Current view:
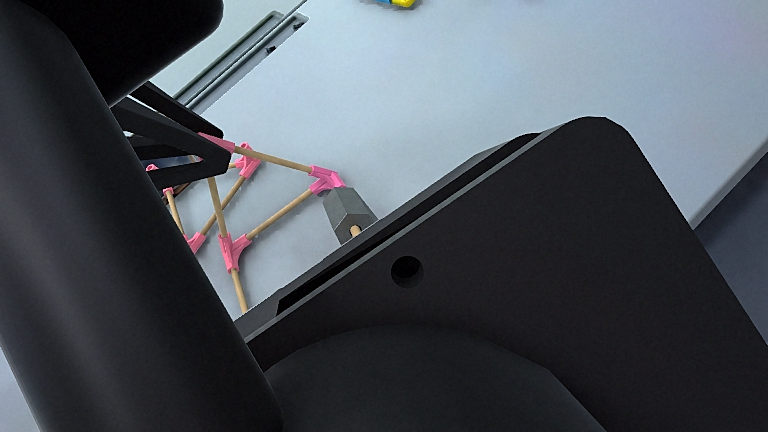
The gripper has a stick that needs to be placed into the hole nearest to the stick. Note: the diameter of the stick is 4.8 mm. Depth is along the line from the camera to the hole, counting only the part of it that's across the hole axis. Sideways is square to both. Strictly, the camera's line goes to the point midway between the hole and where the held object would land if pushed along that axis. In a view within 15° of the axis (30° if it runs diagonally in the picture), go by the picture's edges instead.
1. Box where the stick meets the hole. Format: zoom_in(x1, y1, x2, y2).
zoom_in(290, 180, 390, 280)
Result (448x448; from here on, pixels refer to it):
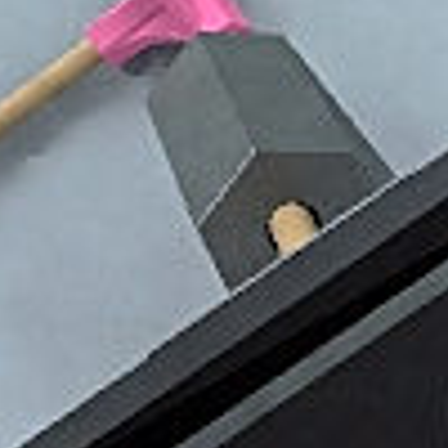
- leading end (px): [289, 219]
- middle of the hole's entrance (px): [293, 229]
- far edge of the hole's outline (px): [305, 251]
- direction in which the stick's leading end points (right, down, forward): [-0.31, -0.49, 0.82]
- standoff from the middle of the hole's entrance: 2 mm
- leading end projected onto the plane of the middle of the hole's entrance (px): [284, 210]
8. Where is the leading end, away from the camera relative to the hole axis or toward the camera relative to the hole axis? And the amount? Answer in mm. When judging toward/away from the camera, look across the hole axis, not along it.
3 mm toward
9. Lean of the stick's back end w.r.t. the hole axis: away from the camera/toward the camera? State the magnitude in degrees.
Can't tell exactly from this view: somewhere between 2° toward and 47° away. I'd look again from closer, or from another side.
